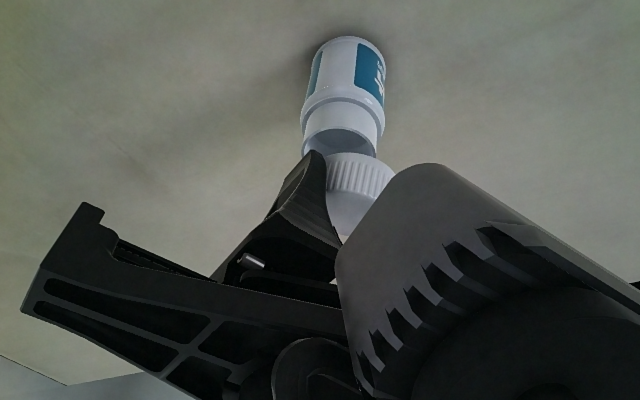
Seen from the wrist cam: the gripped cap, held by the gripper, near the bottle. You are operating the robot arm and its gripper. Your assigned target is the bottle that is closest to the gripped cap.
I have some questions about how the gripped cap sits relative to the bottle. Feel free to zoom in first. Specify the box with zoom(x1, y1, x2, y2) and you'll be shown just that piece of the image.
zoom(270, 70, 460, 260)
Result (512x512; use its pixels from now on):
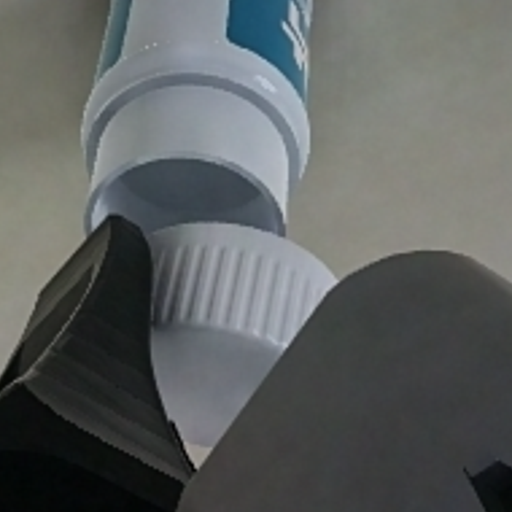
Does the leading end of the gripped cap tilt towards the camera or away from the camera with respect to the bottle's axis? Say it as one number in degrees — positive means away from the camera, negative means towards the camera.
-11
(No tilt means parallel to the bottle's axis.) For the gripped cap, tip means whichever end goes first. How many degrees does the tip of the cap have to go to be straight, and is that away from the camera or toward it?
11°, away from the camera
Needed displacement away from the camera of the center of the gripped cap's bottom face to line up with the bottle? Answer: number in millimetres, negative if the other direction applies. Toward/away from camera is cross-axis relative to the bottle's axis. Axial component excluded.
-8.2
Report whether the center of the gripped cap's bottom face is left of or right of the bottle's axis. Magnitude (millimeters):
right, 7.9 mm
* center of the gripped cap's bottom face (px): (229, 295)
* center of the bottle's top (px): (184, 232)
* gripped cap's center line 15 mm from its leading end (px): (213, 376)
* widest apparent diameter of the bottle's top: 203 px
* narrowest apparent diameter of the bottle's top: 153 px
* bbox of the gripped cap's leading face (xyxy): [116, 220, 345, 360]
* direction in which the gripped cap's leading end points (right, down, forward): [0.20, -0.82, 0.53]
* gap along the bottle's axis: 4.3 mm
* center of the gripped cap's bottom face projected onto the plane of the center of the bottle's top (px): (231, 276)
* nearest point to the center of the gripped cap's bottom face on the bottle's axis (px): (181, 251)
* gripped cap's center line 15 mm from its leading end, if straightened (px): (224, 366)
